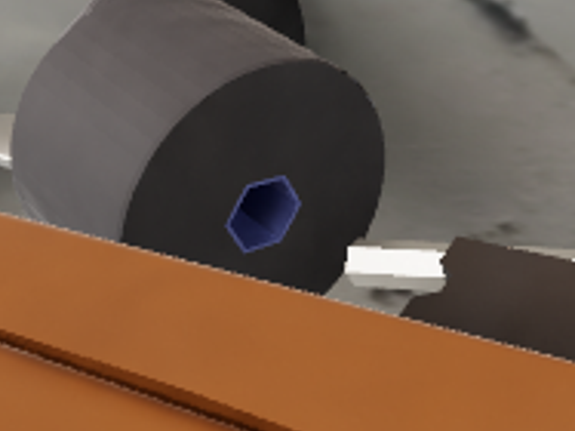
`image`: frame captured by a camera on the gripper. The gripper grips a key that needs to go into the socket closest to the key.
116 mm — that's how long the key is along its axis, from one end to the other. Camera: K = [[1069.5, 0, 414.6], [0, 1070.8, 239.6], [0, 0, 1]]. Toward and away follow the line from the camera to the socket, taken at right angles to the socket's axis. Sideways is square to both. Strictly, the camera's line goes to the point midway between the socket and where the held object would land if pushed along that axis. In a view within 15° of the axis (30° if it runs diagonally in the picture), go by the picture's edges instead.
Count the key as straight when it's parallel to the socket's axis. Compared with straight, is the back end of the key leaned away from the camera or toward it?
Away from the camera
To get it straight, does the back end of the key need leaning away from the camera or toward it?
Toward the camera
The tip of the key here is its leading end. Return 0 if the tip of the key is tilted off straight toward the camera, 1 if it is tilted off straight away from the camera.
0
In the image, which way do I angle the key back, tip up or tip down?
Tip up
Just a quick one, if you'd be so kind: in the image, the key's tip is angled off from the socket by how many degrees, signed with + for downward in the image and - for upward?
+29°
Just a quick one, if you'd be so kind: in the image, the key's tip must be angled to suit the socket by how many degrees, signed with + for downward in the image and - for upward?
-29°
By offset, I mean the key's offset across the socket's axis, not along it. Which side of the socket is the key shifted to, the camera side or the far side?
The far side, 8.2 mm.
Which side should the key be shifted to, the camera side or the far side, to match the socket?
The camera side, 8.2 mm.
